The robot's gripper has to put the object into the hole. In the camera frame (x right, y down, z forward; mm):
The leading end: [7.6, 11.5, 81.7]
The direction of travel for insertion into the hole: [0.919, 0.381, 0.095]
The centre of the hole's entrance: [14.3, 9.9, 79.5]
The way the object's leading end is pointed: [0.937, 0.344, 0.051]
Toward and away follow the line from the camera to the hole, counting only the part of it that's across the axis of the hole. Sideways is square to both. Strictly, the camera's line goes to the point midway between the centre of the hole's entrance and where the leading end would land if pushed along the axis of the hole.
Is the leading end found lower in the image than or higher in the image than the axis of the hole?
Lower

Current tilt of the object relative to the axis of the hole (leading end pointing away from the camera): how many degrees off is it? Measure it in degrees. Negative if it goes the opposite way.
-3

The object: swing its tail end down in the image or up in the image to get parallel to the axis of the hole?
Up

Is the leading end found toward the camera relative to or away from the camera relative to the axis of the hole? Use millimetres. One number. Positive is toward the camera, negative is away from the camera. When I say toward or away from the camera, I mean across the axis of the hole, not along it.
-3.0
